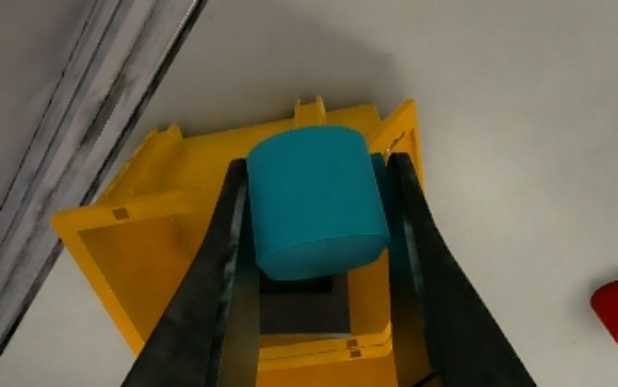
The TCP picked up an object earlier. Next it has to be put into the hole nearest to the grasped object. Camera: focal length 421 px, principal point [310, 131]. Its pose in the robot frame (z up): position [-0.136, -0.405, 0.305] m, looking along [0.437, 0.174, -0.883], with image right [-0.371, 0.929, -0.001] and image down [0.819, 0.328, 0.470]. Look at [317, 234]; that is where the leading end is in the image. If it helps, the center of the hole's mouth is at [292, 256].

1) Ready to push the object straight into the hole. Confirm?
Not yet. Tilt the object's back end 5° toward the top of the picture, pivoting on its leading end. Roll it 9° clockwise, as seen from its back end. Move the object 15 mm left and 9 mm toward the top of the picture. Then push it straight in.
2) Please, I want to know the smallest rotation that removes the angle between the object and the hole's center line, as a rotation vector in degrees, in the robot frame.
[2, -4, 1]
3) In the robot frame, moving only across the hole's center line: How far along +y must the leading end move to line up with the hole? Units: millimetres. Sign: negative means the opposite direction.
-16
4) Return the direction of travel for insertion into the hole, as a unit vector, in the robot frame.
[0.78, 0.36, -0.51]
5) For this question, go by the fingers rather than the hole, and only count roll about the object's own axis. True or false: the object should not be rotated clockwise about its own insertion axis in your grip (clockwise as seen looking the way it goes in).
False
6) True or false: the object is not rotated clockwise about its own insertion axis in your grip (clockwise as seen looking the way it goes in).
True
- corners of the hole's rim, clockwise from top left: [255, 224], [330, 222], [332, 292], [251, 293]
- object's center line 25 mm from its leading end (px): [316, 218]
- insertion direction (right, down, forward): [0.04, 0.52, 0.85]
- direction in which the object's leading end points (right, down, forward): [0.03, 0.45, 0.89]
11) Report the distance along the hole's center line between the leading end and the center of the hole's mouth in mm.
Hard to tell from this far: roughly 50 to 75 mm. A closer look would settle it.
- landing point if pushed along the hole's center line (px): [320, 273]
